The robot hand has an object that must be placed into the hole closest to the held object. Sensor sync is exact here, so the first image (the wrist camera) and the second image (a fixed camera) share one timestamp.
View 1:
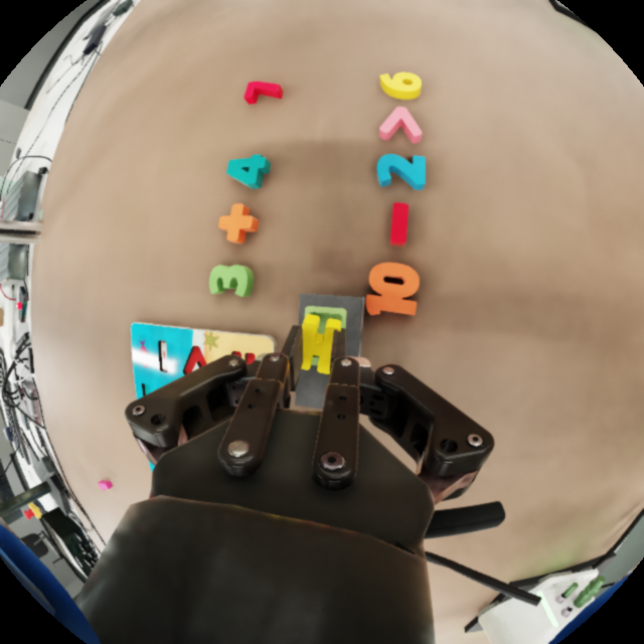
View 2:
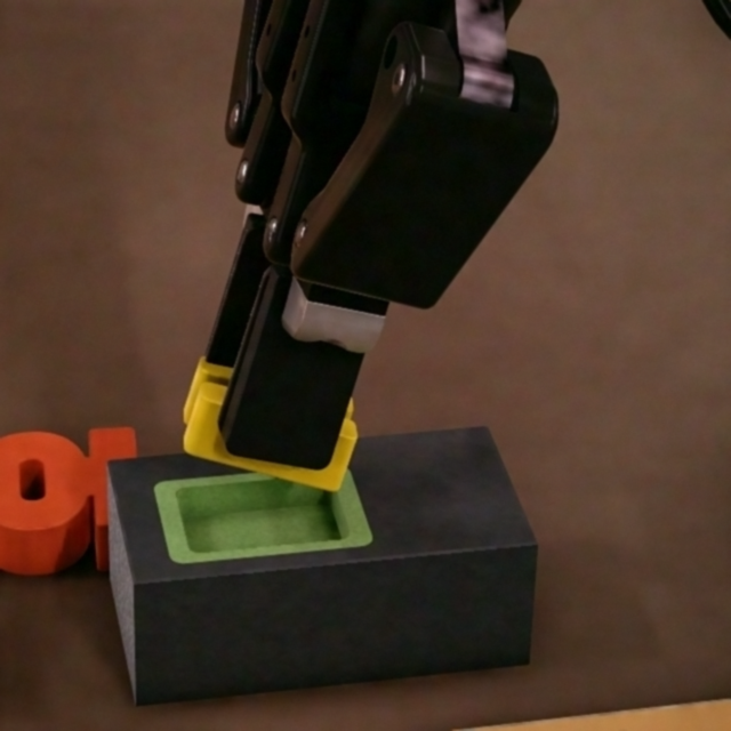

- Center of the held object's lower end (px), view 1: (319, 339)
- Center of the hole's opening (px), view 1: (323, 337)
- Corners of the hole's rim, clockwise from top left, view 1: (308, 311), (342, 314), (338, 362), (306, 358)
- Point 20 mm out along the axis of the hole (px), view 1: (317, 341)
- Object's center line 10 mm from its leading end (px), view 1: (317, 347)
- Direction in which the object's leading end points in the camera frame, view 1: [0.09, -0.40, 0.91]
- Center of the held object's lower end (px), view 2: (260, 450)
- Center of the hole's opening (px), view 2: (262, 513)
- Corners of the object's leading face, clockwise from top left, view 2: (182, 407), (333, 447), (339, 494), (183, 454)
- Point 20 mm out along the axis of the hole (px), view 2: (262, 431)
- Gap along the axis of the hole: 15 mm
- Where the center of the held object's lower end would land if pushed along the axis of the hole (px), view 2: (259, 512)
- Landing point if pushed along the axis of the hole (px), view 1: (324, 336)
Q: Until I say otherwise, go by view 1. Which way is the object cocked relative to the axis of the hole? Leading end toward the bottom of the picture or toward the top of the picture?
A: Up
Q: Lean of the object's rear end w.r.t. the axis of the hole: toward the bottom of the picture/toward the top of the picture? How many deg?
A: Down, 18.3 degrees
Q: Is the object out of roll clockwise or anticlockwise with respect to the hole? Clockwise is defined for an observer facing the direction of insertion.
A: Clockwise
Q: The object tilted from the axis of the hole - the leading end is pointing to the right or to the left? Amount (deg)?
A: Left, 5.6 degrees
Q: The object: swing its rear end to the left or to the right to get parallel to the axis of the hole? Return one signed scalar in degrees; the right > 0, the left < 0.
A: -5.6
